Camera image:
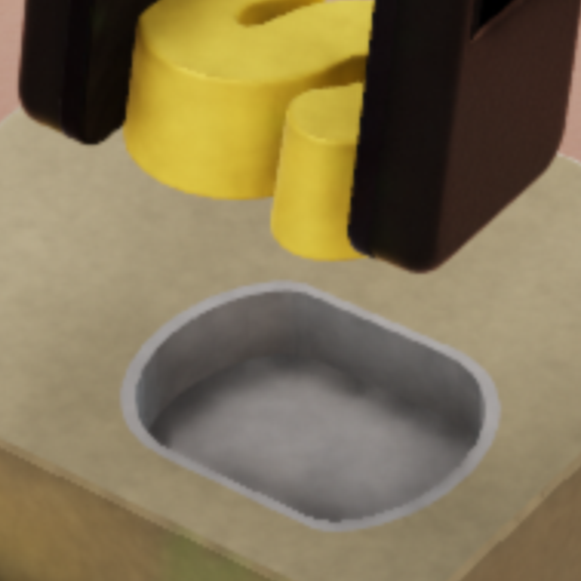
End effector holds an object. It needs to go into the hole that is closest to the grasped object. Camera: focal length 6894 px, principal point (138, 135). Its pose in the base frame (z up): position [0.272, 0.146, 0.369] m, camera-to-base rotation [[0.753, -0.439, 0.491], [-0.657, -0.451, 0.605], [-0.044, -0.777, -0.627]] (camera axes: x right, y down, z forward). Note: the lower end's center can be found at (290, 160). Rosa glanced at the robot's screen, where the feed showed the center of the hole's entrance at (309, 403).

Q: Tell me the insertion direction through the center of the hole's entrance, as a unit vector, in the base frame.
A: [0.00, 0.00, -1.00]
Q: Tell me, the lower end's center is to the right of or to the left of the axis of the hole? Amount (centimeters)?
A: Left, 0.07 cm
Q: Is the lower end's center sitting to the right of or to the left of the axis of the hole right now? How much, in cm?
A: Left, 0.07 cm
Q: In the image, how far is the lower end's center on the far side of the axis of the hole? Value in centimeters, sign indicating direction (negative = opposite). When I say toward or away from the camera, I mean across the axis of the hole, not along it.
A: 0.14
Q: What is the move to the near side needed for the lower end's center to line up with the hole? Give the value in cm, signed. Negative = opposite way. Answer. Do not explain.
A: 0.14
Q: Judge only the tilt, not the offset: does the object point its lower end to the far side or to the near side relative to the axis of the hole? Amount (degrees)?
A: Near side, 4 deg
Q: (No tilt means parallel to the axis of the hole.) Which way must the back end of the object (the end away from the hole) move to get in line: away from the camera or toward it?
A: Toward it
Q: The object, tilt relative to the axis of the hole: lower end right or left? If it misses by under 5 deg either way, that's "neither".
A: Left
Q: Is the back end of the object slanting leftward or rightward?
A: It slants rightward.
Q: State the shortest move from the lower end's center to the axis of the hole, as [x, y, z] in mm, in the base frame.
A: [-0.4, -1.5, 0.0]
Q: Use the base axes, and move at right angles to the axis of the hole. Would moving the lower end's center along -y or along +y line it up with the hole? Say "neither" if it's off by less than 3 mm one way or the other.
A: neither
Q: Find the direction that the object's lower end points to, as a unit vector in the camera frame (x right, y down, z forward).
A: [-0.11, 0.81, 0.57]
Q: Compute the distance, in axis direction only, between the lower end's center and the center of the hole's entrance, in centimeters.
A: 2.26 cm
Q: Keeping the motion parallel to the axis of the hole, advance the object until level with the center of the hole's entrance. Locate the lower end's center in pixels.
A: (299, 391)
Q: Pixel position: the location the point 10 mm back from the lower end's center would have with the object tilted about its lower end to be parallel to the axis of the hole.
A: (286, 53)
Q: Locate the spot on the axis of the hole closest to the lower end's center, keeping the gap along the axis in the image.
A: (300, 171)
